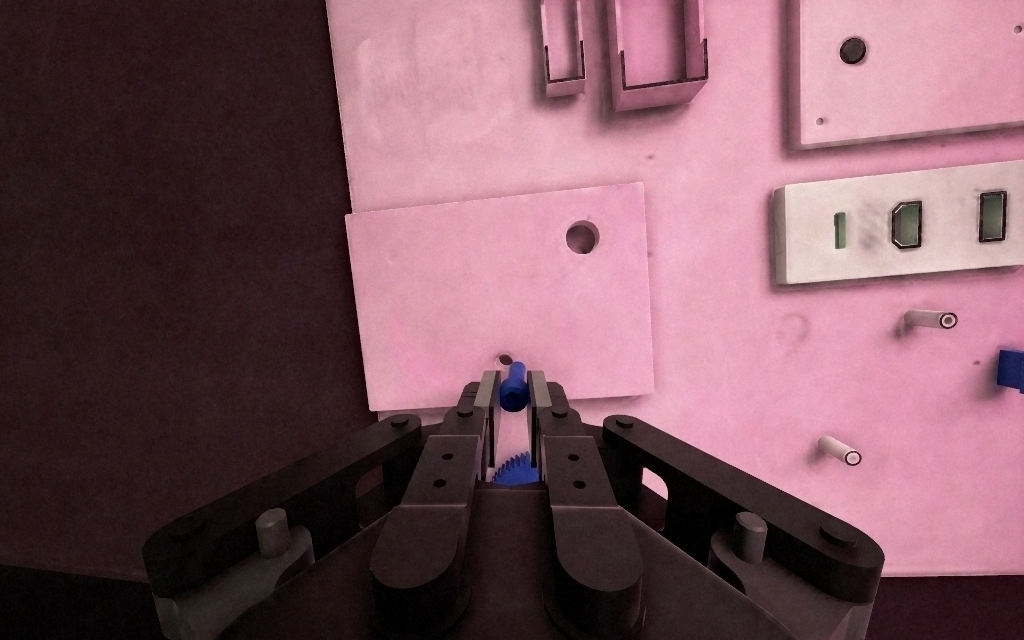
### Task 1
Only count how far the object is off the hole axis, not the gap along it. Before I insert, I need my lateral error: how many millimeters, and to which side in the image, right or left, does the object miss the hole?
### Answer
7.8 mm, right
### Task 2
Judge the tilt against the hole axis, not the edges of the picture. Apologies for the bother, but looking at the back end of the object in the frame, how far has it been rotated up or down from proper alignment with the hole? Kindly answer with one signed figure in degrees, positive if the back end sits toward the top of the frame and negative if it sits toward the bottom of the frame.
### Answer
-14.7°
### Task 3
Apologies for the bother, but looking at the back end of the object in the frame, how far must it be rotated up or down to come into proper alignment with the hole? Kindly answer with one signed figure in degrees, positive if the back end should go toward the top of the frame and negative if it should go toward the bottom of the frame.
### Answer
+14.7°
